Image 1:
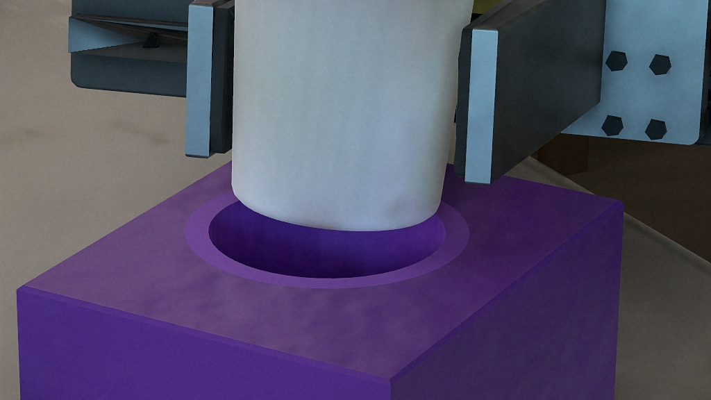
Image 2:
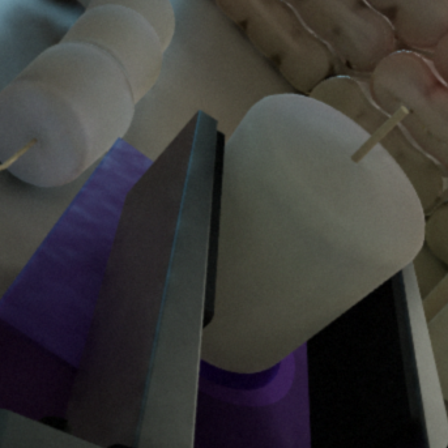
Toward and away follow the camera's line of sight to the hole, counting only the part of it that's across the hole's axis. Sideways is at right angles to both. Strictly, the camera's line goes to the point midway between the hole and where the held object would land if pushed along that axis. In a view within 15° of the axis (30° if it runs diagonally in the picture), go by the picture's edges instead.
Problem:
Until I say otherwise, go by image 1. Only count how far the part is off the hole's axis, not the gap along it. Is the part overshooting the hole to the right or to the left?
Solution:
right
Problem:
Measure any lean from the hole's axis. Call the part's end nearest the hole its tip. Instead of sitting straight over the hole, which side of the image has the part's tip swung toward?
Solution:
Left
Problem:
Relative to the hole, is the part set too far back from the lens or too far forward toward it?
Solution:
Too far back from the lens, 1 mm.
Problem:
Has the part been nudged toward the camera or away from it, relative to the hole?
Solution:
Away from it
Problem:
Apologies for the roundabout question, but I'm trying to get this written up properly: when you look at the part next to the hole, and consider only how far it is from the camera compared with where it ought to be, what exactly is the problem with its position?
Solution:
It's too far from the camera
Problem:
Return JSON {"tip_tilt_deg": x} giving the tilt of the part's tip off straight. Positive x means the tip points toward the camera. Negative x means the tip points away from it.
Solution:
{"tip_tilt_deg": 6}
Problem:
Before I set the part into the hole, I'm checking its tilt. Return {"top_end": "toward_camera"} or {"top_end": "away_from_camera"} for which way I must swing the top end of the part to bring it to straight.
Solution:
{"top_end": "toward_camera"}
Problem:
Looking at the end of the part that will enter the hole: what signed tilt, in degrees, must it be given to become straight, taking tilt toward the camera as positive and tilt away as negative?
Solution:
-6°
